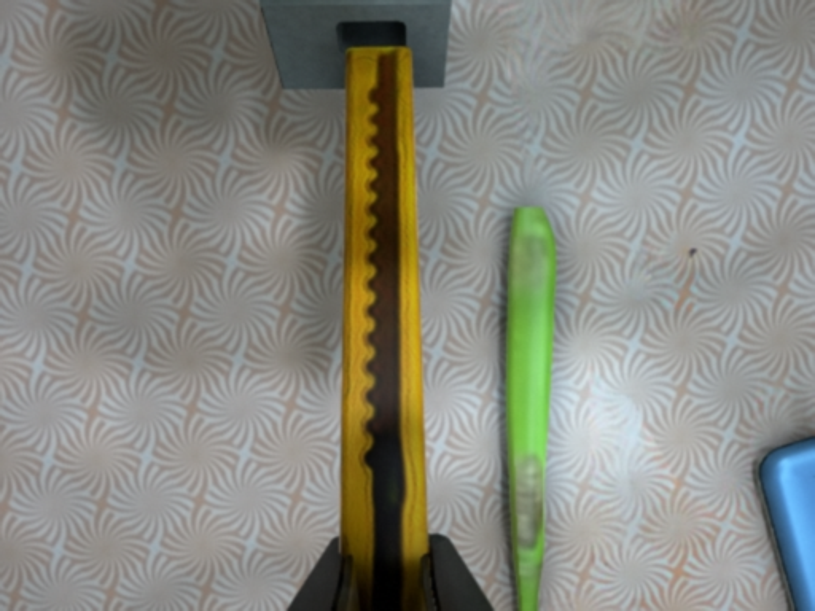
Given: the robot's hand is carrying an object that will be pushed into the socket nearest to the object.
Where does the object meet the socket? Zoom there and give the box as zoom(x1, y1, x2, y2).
zoom(210, 0, 500, 290)
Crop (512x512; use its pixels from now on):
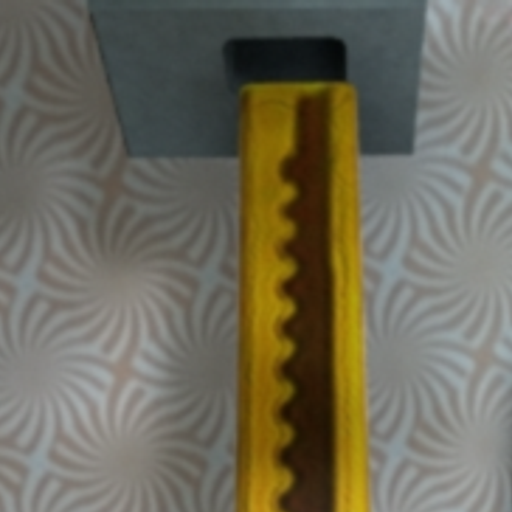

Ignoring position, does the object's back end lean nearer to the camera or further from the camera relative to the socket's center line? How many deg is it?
further, 5°

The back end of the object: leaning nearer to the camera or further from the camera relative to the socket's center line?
further

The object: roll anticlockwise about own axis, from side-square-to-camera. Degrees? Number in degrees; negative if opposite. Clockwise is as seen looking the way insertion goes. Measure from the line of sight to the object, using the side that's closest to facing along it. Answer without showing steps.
2

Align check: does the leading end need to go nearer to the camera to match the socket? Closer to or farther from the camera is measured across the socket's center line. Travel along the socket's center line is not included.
yes

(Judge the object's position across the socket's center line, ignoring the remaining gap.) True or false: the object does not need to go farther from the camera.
True

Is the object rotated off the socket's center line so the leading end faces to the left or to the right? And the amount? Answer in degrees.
left, 1°

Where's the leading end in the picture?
(298, 101)

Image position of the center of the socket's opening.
(285, 68)

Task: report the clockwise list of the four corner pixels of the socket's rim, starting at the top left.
(220, 38), (346, 37), (346, 97), (228, 98)

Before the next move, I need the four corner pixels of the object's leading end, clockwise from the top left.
(238, 77), (356, 75), (355, 124), (244, 125)

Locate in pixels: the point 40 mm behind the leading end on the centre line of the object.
(301, 400)

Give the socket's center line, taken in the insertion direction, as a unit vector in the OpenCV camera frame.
[-0.02, -0.92, 0.39]

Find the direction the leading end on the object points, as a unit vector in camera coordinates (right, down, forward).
[-0.02, -0.95, 0.31]

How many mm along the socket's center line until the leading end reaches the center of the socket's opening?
3.0 mm

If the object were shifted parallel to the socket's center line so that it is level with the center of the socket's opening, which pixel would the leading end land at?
(298, 83)

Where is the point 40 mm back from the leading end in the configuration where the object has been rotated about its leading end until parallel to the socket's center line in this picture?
(298, 384)
